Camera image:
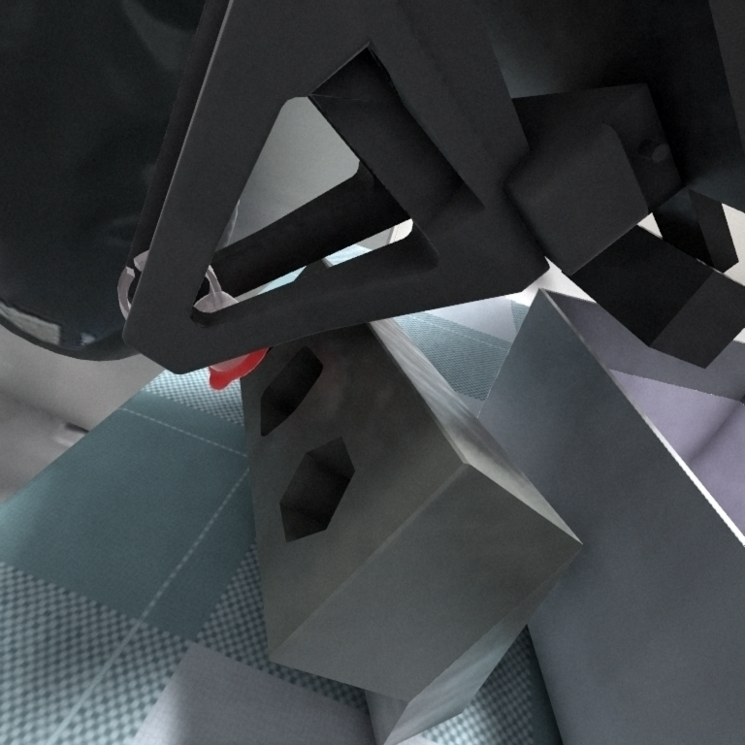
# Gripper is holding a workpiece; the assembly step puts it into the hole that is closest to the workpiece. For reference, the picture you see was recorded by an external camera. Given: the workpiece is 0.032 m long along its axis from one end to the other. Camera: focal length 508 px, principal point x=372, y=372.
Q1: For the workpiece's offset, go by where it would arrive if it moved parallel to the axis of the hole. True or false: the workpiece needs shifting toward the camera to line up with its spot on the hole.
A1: True
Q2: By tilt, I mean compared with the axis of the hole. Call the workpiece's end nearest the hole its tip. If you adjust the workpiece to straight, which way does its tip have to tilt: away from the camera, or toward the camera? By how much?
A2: Toward the camera, 16 degrees
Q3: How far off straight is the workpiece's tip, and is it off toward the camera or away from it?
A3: 16°, away from the camera
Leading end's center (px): x=244, y=347
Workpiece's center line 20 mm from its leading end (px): x=179, y=300
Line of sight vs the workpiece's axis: 58 degrees
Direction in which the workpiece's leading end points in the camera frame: [0.53, 0.47, 0.71]
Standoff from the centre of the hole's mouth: 12.4 mm
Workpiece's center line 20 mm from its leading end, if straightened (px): x=171, y=298
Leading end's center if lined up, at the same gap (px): x=246, y=361
